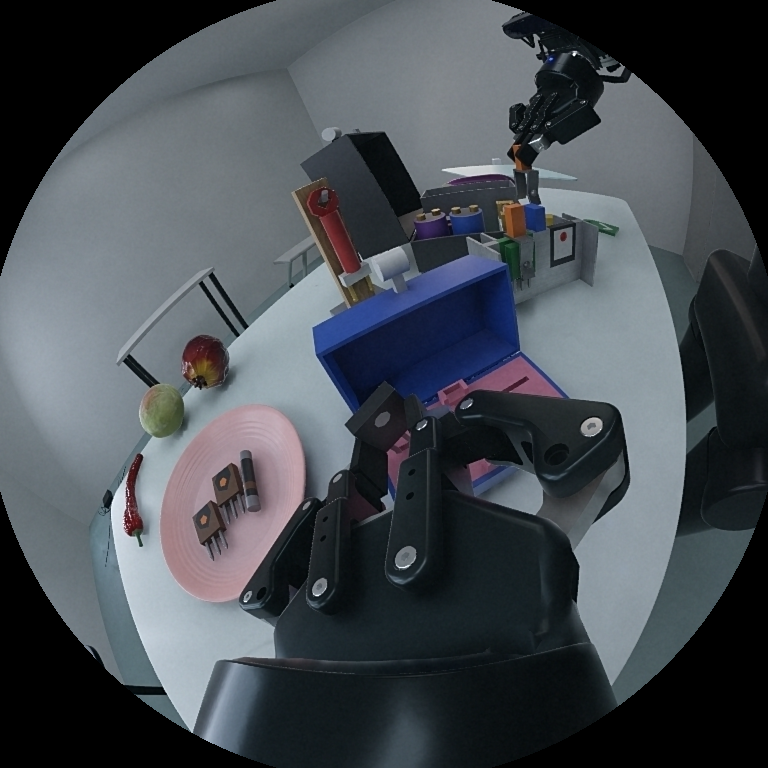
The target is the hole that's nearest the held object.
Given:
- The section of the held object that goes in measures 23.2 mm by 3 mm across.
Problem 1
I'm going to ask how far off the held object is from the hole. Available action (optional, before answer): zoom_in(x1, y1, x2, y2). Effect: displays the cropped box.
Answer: zoom_in(330, 340, 460, 470)
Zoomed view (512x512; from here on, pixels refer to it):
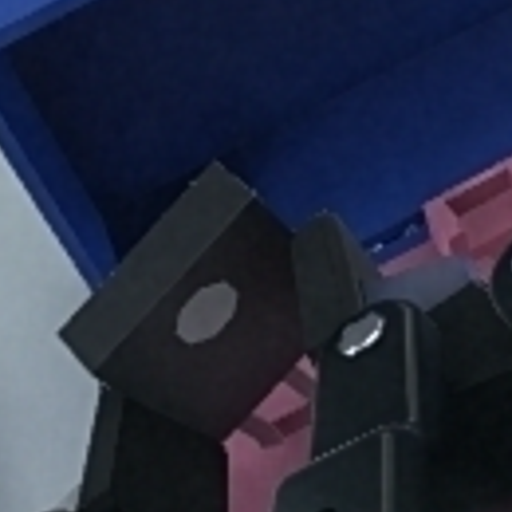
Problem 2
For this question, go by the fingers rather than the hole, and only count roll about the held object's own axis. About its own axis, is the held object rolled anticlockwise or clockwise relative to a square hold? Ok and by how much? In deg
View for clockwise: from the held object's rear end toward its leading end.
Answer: 18° anticlockwise
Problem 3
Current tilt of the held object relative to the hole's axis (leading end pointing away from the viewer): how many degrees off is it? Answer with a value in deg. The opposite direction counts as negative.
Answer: 5
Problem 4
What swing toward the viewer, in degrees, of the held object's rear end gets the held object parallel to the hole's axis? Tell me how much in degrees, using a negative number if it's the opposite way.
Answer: -5
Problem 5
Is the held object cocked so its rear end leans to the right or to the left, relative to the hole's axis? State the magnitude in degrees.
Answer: 12° left
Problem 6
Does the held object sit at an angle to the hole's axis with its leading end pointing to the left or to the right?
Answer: right
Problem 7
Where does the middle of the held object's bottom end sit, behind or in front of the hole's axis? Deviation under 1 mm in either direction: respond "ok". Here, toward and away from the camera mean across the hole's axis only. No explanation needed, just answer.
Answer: in front
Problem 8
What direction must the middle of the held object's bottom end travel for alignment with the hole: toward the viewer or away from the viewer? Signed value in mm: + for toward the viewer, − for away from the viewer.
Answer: -2
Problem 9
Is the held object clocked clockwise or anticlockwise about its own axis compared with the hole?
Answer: anticlockwise
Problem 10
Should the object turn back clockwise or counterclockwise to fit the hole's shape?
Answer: clockwise
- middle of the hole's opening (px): x=320, y=407
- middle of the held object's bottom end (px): x=321, y=397
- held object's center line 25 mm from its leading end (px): x=254, y=346
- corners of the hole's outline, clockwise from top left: x=250, y=431, x=380, y=364, x=391, y=382, x=259, y=450
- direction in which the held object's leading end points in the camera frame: [0.47, 0.47, 0.75]
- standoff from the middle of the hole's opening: 5 mm
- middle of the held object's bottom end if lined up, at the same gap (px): x=313, y=392
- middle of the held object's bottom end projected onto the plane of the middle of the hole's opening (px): x=329, y=412
